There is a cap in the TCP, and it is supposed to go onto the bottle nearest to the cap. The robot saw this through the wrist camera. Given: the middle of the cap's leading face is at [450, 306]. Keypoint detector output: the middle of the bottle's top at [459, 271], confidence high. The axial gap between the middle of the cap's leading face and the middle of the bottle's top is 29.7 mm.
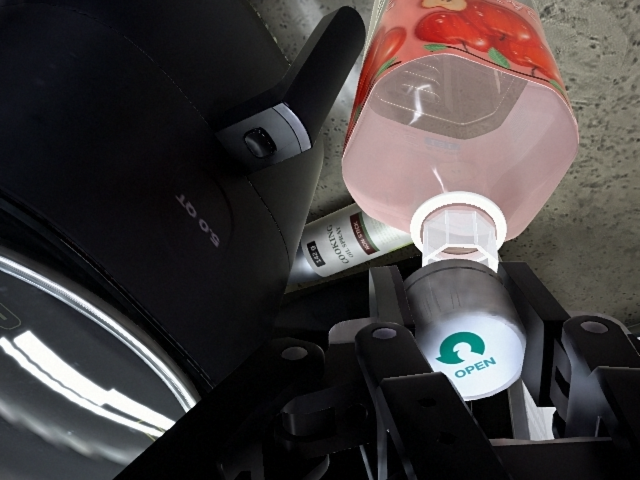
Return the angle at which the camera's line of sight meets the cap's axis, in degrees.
38.6
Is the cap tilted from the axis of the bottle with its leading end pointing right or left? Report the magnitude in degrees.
8.6° left
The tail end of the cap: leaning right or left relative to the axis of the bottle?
right
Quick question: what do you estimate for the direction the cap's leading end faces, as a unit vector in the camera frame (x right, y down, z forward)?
[0.01, -0.51, 0.86]
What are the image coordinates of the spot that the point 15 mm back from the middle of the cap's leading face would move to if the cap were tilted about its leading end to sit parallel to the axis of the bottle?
[452, 350]
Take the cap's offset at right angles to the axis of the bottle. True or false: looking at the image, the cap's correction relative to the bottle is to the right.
True
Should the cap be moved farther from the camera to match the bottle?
Yes
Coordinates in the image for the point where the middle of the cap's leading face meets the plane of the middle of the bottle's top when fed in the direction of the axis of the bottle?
[447, 236]
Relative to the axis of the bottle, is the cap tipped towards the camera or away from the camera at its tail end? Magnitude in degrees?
8.9° towards
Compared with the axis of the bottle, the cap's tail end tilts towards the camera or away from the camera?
towards
